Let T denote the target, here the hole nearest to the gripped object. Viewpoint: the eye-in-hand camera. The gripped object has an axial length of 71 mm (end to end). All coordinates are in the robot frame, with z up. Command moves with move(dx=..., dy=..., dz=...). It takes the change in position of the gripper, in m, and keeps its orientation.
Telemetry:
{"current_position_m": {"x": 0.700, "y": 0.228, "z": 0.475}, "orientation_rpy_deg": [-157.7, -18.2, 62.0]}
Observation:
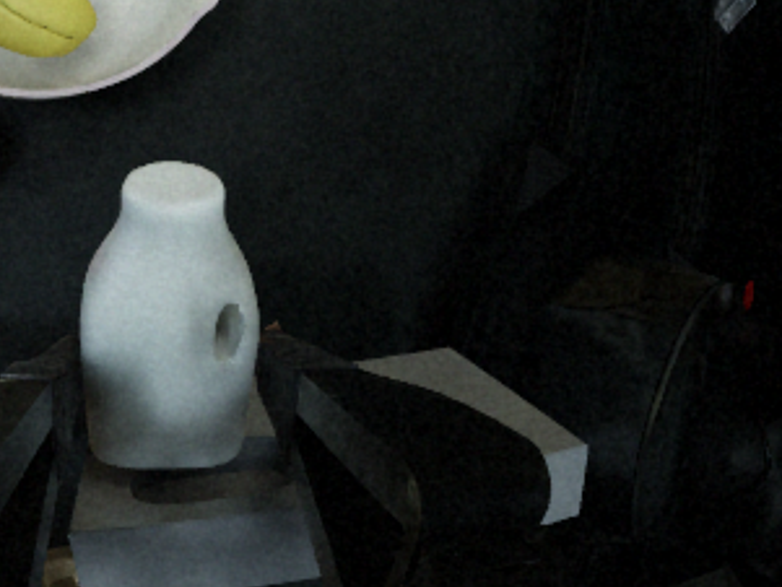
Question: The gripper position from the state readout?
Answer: {"x": 0.700, "y": 0.228, "z": 0.475}
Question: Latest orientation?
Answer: [-157.7, -18.2, 62.0]
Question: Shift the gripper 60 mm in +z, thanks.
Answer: move(dx=0.000, dy=0.000, dz=0.060)
